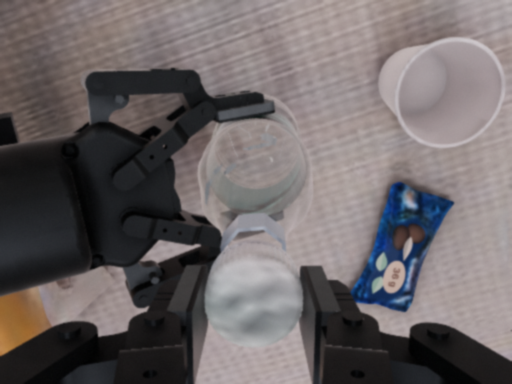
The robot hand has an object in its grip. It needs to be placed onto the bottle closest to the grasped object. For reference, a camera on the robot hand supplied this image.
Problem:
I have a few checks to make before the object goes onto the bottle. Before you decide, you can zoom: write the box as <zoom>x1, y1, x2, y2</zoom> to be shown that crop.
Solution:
<zoom>180, 200, 340, 360</zoom>
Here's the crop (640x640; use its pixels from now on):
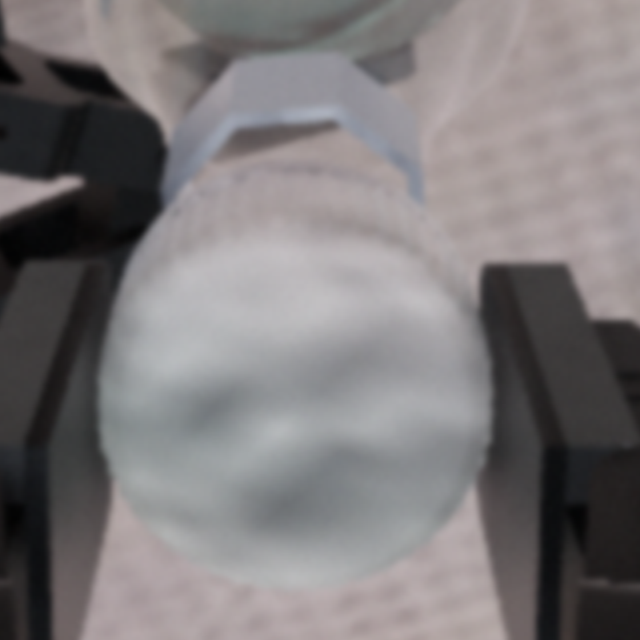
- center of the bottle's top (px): x=295, y=228
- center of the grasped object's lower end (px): x=295, y=331
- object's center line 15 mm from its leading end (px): x=295, y=404
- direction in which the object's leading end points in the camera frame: [0.00, -0.19, 0.98]
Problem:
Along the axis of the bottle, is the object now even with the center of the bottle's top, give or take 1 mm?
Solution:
no
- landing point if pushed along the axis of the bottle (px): x=298, y=249
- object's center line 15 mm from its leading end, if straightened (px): x=293, y=429
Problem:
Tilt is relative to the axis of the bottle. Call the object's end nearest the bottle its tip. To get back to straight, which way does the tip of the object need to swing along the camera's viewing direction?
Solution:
Toward the camera
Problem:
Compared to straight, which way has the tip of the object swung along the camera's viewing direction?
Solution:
Away from the camera
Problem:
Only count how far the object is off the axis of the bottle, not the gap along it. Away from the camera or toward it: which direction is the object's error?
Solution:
Away from the camera.
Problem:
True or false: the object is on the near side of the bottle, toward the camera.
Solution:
False
